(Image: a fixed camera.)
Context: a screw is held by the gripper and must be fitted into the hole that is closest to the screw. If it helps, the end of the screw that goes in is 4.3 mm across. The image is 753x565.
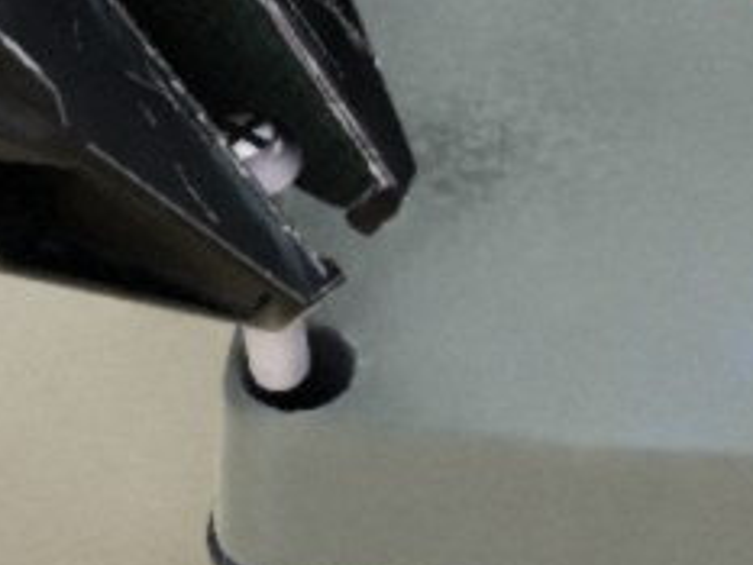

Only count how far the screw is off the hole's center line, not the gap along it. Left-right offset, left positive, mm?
1.1 mm

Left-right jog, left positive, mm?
-1.1 mm

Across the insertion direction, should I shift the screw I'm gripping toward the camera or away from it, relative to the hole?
I should shift it away from the camera.

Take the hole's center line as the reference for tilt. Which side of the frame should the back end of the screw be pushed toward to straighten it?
Right

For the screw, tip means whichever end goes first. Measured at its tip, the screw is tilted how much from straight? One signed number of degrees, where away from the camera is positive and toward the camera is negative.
-4°

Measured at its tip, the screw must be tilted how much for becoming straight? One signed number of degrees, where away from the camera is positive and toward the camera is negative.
+4°

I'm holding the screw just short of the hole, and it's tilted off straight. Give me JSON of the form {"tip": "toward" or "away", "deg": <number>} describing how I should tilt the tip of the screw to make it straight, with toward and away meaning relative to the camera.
{"tip": "away", "deg": 4}
